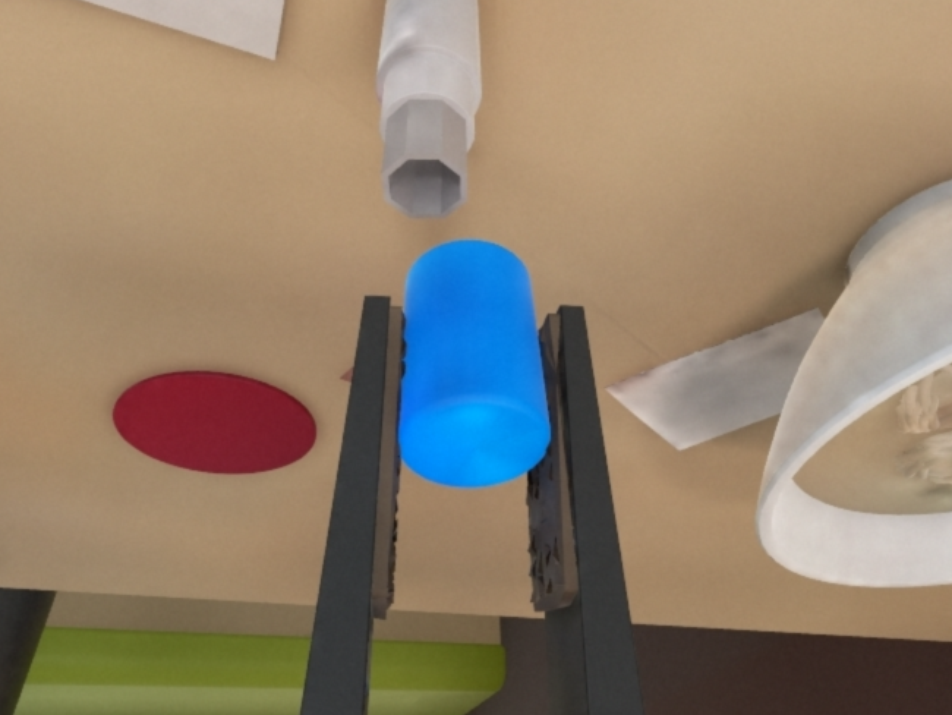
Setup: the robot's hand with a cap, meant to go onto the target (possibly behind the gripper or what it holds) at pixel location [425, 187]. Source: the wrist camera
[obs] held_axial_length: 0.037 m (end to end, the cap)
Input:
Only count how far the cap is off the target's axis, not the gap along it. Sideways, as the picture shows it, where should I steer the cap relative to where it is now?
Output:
Further left
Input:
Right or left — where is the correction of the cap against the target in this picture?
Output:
Left
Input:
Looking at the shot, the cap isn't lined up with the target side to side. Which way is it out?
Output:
Right
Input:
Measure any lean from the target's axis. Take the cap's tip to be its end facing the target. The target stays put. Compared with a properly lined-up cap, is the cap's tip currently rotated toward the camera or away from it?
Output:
The tip is rotated 6° away from the camera.
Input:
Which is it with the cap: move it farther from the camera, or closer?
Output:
Move it closer to the camera, 3 mm.
